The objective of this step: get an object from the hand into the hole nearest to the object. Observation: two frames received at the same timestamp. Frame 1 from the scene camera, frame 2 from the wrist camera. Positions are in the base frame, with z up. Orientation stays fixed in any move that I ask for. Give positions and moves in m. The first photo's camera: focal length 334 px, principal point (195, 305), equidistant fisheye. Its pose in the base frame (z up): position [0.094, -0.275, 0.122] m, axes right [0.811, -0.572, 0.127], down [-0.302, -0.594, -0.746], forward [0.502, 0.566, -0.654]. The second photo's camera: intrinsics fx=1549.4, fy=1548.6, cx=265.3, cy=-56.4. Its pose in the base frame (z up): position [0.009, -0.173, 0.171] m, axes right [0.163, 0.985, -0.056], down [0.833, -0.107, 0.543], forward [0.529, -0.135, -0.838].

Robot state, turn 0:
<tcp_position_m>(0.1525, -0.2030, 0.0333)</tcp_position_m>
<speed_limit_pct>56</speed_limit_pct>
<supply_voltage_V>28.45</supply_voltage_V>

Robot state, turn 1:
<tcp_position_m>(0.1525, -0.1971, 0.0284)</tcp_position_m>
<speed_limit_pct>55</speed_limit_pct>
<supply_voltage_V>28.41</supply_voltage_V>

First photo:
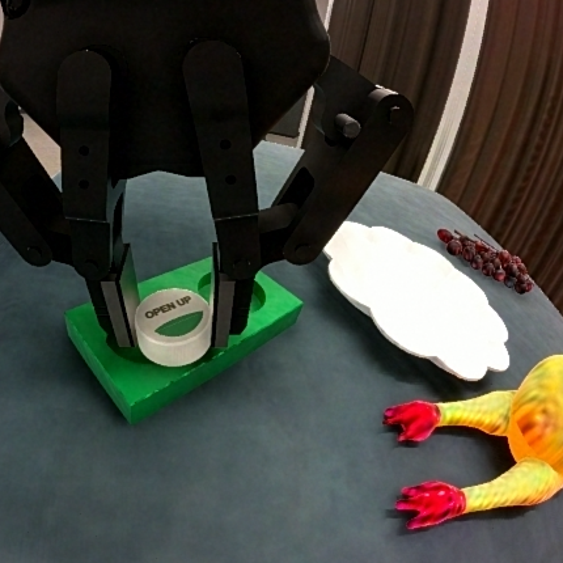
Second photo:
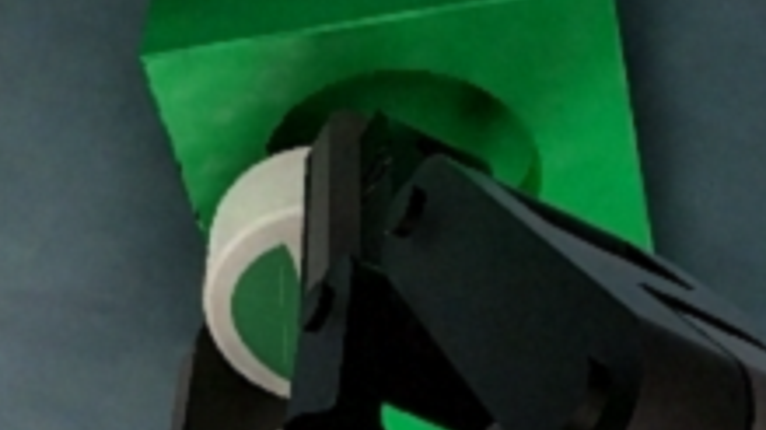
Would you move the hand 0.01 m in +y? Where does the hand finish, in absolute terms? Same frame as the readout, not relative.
(0.1525, -0.1871, 0.0284)
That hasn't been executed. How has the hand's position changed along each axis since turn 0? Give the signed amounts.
(0.0000, 0.0059, -0.0049)
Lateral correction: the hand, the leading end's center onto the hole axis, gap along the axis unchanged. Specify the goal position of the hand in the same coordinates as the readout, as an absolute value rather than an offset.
(0.1445, -0.1863, 0.0284)
